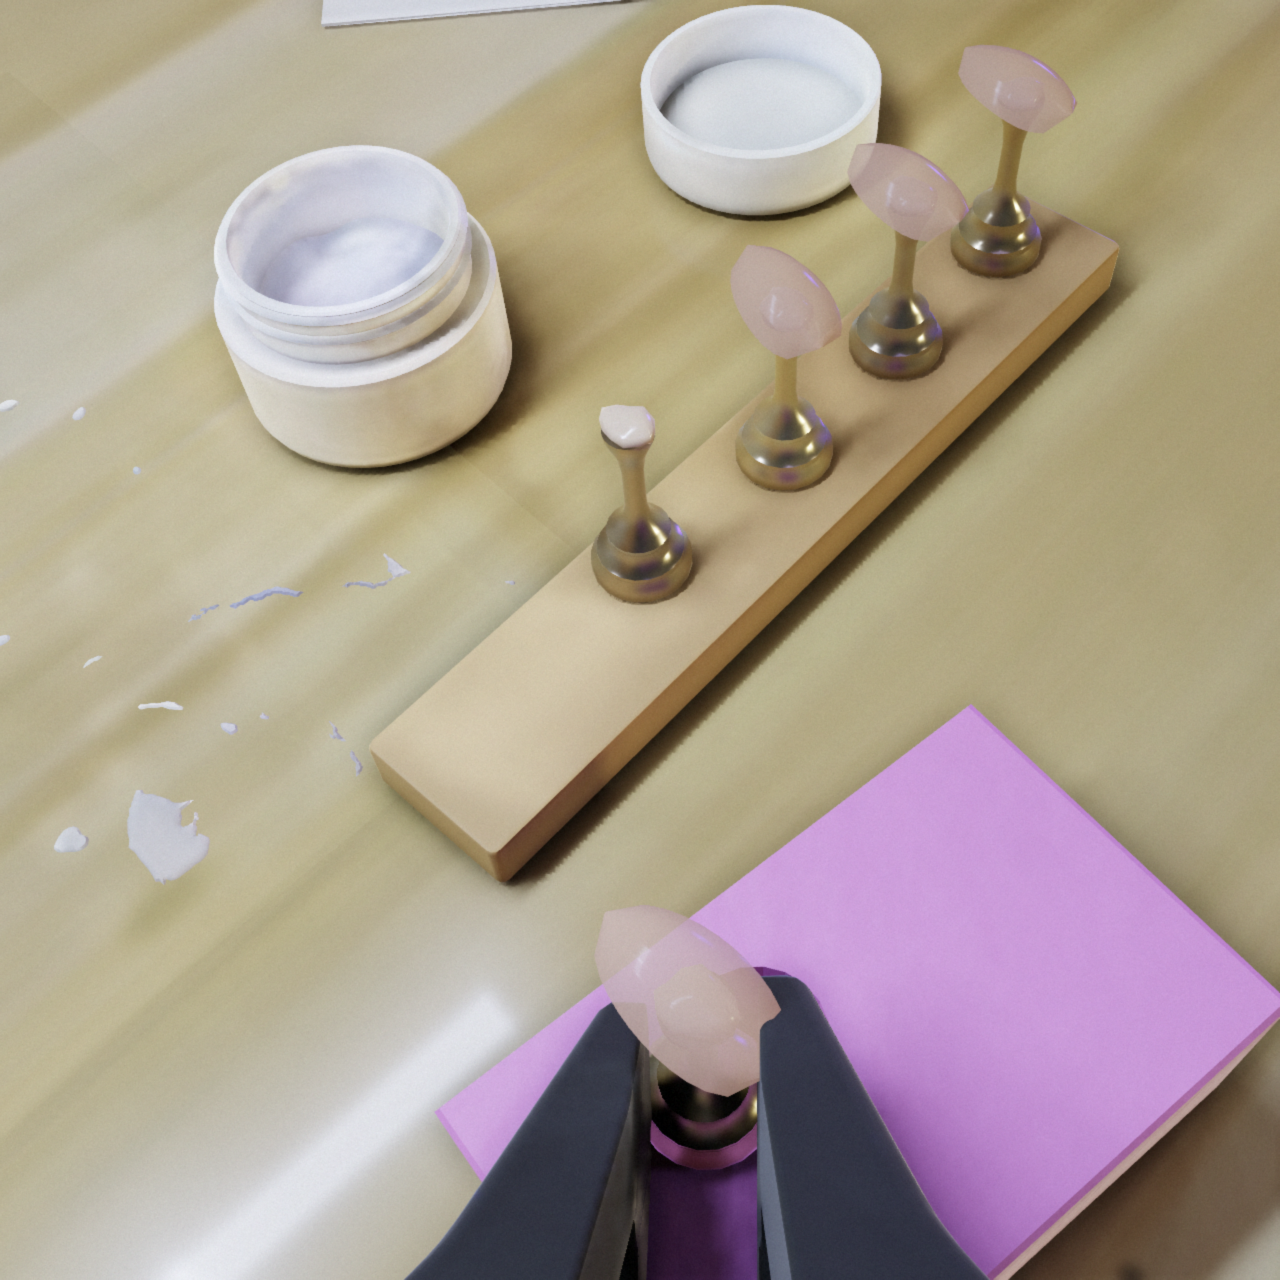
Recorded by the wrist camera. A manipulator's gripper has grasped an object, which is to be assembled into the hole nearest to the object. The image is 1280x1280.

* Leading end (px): (706, 1097)
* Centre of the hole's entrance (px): (756, 1037)
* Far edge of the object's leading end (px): (703, 1026)
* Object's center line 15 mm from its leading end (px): (700, 1041)
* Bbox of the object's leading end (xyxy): [635, 1027, 776, 1170]
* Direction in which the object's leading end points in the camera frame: [0.06, 0.52, 0.85]
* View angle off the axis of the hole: 17.7°
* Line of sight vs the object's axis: 14.5°
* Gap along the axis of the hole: 0.3 mm
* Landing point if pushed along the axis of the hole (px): (706, 1098)
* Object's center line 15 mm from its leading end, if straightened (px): (700, 1037)
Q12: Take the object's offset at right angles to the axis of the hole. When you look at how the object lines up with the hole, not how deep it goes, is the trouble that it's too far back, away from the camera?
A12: No
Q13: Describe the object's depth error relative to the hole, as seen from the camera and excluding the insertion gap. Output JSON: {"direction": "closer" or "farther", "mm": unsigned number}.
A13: {"direction": "closer", "mm": 4.8}
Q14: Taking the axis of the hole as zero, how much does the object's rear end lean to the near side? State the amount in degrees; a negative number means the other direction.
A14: +1.1
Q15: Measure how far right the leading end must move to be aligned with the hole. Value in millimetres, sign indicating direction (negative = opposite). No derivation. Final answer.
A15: +4.3
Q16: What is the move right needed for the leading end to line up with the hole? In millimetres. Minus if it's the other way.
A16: +4.3
